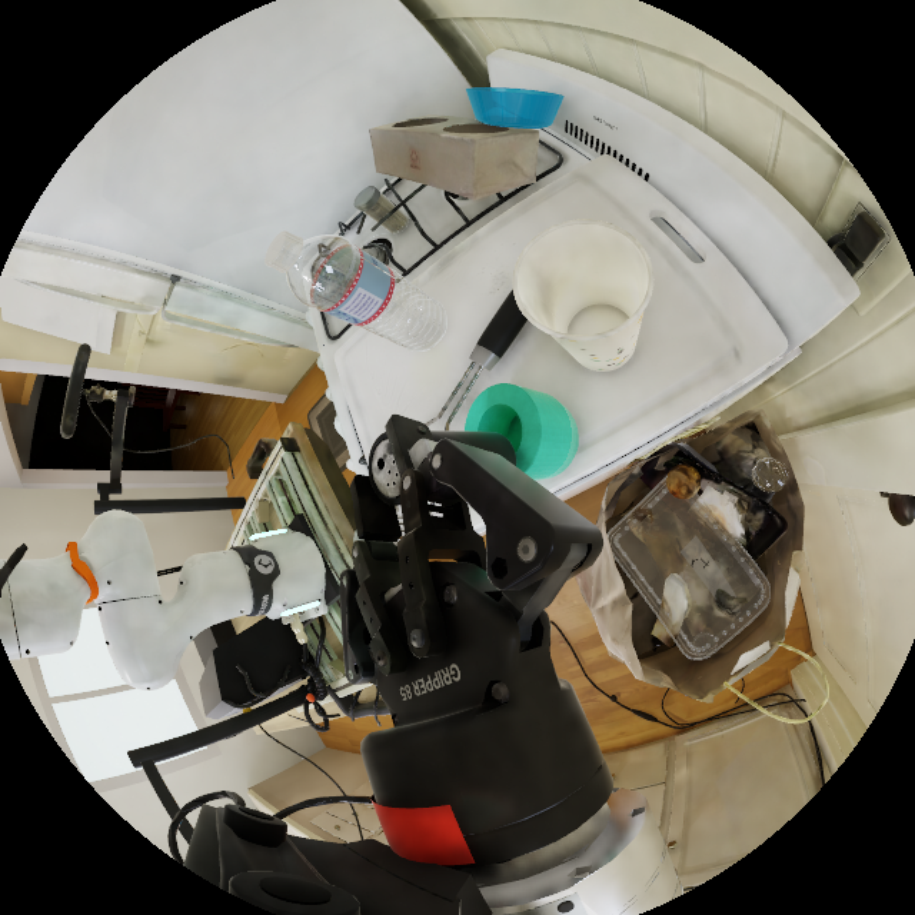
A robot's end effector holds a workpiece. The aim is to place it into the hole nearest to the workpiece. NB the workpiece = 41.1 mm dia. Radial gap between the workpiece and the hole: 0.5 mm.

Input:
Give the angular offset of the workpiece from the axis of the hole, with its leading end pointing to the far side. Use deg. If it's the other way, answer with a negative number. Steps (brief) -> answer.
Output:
Leading end at (492, 460)
50 mm back along its center line: (445, 464)
If it were straight, that would be at (437, 461)
The difference has a component of 7.3 px to the near side
At about 1.09 px/mm, that's 7.3 / 1.09 = 6.7 mm
Its tail end leans asin(6.7 / 50) = 8° that way, so its leading end points to the far side
=> 8
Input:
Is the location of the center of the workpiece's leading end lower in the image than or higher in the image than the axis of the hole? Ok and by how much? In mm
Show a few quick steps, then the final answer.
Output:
Leading end at (492, 460), hole at (498, 432)
Gap along the axis ≈ 6.1 mm
Pushed straight in, it lands at (497, 460)
Its miss has a component of 27.7 px toward the bottom of the picture
Scale that way ≈ 1.4 px/mm
Offset = 27.7 / 1.4 = 19.8 mm
=> Lower, 19.8 mm
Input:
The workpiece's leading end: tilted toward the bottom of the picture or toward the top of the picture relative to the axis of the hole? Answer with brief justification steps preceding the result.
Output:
Leading end at (492, 460)
50 mm back along its center line: (445, 464)
If it were straight, that would be at (437, 461)
The difference has a component of 2.3 px toward the bottom of the picture
At about 1.68 px/mm, that's 2.3 / 1.68 = 1.4 mm
Its tail end leans asin(1.4 / 50) = 2° that way, so its leading end points toward the top of the picture
=> Up
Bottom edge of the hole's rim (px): (497, 462)
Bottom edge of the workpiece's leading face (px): (491, 489)
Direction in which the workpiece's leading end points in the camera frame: [0.63, -0.04, 0.77]
